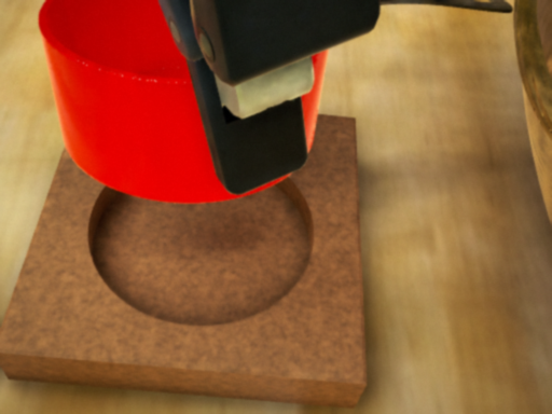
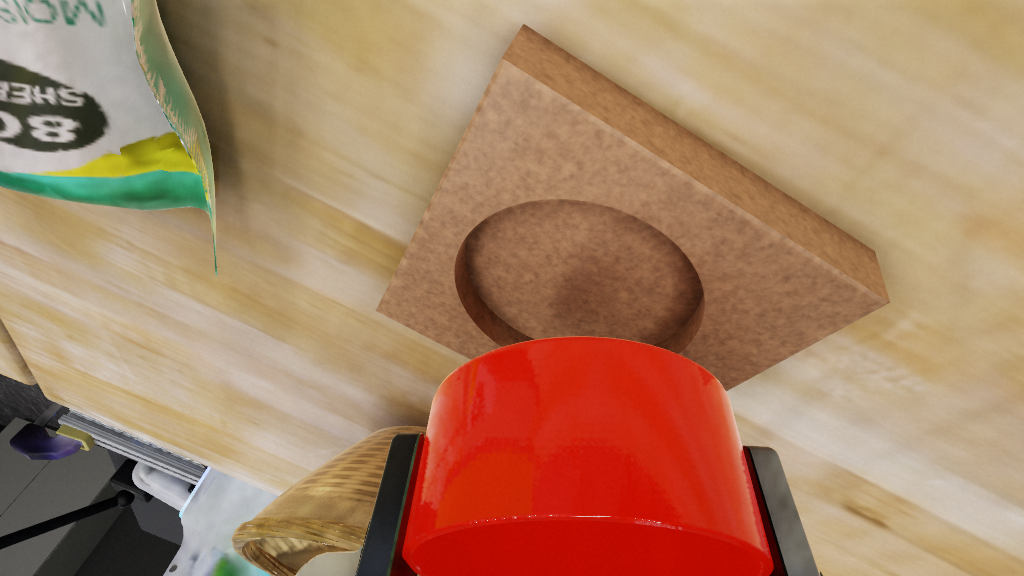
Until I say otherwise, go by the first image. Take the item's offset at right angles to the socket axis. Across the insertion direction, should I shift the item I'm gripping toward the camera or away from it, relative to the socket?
I should shift it toward the camera.
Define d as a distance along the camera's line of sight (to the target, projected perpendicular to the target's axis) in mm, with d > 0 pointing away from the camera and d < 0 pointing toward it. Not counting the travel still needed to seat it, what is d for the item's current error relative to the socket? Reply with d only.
7
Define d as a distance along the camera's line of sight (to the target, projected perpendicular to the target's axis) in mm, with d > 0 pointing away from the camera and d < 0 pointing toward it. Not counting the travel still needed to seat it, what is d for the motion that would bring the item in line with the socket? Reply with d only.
-7
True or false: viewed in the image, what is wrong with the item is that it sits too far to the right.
False
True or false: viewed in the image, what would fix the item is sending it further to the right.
True
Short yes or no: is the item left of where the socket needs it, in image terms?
Yes
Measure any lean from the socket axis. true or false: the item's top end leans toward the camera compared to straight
false
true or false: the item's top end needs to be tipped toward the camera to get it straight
true
